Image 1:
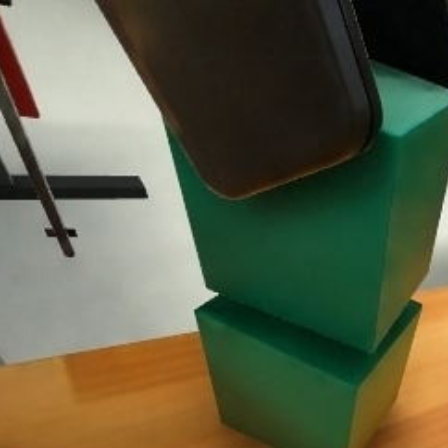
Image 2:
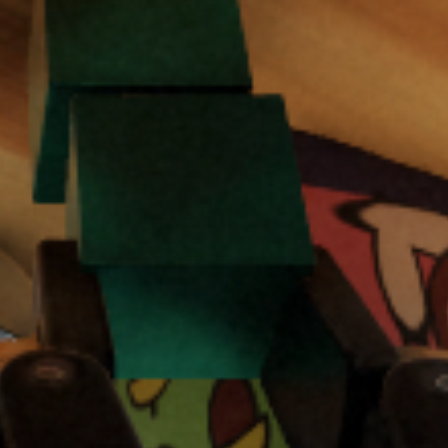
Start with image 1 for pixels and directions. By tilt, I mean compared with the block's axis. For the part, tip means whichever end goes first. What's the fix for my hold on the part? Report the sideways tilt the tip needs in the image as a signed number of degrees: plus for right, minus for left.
-3°

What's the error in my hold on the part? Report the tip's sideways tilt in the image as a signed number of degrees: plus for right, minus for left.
3°

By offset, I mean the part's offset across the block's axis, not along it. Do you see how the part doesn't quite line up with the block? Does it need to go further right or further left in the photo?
It needs to go further left.

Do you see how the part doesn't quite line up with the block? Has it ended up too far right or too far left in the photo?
It's ended up too far right.

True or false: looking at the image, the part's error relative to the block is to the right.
True

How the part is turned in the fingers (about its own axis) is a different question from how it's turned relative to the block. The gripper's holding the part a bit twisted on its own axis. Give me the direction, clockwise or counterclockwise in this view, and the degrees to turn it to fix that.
Clockwise, 2°

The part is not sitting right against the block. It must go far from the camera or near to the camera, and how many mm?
Near to the camera, by 4.2 mm.

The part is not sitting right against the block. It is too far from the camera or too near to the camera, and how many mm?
Too far from the camera, by 4.2 mm.

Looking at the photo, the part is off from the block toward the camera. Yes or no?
No

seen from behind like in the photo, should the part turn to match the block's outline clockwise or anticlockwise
clockwise
